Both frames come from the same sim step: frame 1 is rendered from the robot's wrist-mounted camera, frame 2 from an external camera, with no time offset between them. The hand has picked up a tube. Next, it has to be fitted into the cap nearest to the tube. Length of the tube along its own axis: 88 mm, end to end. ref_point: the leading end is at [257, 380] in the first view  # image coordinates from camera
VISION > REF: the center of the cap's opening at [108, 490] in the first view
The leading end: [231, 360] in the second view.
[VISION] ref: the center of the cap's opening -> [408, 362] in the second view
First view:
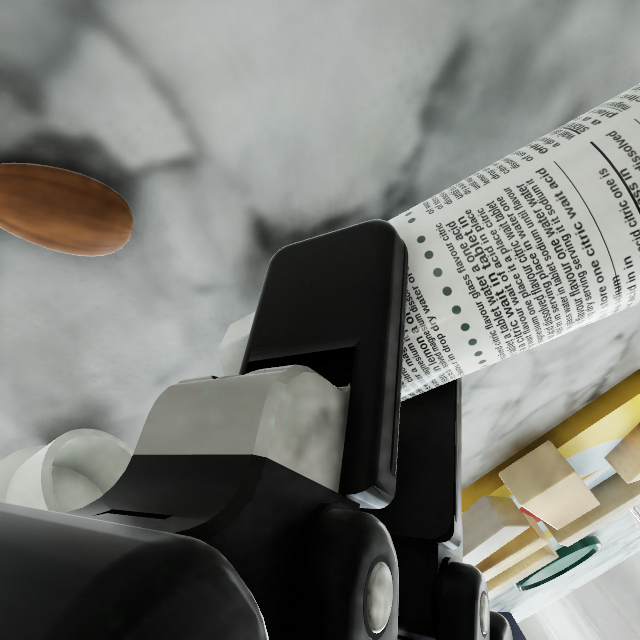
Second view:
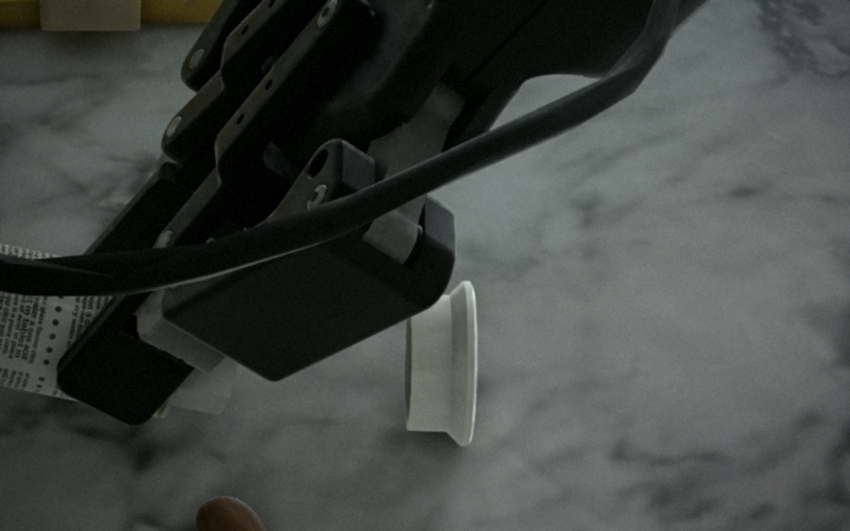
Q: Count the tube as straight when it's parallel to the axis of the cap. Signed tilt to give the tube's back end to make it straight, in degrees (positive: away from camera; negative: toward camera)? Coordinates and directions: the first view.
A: +10°
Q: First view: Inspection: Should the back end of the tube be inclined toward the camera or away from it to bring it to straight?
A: The back end should be inclined 10° away from the camera.
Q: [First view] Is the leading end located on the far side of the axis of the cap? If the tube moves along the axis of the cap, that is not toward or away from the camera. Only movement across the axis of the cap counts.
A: yes
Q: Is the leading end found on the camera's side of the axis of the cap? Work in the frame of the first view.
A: no
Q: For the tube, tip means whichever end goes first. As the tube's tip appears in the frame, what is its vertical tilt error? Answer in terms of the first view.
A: Tip tilted up
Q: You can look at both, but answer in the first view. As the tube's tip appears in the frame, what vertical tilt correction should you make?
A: Tip tilted down
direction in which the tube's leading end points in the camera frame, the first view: [-0.86, 0.43, 0.28]
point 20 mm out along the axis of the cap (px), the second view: [313, 361]
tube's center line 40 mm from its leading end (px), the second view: [44, 321]
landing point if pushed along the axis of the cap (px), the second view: [407, 362]
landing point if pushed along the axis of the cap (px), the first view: [113, 487]
